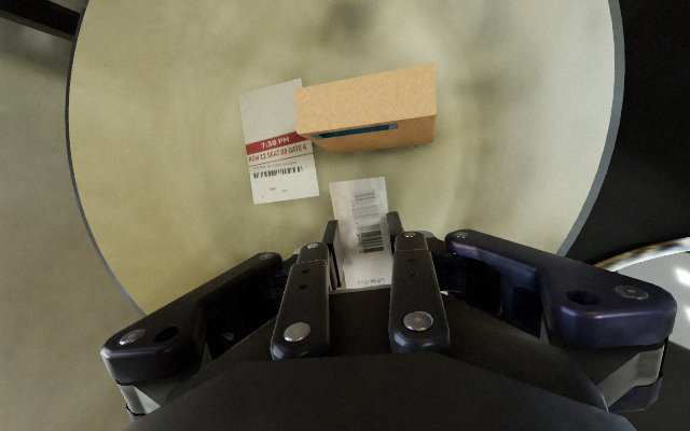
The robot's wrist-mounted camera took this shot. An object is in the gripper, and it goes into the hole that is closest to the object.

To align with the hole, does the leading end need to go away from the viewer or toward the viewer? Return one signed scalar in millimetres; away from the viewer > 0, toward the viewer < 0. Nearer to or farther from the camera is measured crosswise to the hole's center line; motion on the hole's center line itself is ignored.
-9.8

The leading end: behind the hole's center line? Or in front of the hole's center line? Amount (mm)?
behind, 9.8 mm

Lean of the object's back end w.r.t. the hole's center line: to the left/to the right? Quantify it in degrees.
right, 4 degrees

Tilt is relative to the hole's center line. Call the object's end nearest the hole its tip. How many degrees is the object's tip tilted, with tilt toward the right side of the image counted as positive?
-4°

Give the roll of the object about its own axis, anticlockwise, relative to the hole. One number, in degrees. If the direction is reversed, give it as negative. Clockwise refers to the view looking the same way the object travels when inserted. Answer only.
-10

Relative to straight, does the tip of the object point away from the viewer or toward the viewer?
toward

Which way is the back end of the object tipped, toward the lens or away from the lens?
Away from the lens
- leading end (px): [356, 179]
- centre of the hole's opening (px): [353, 131]
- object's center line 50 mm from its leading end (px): [367, 267]
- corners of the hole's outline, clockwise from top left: [317, 134], [388, 124], [390, 129], [323, 138]
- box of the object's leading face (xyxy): [328, 175, 384, 182]
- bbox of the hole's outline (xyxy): [317, 124, 390, 138]
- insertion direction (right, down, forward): [-0.05, -1.00, -0.03]
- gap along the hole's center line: 23.0 mm
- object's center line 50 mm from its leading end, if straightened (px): [361, 270]
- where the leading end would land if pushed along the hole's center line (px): [354, 136]
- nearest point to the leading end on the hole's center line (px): [356, 177]
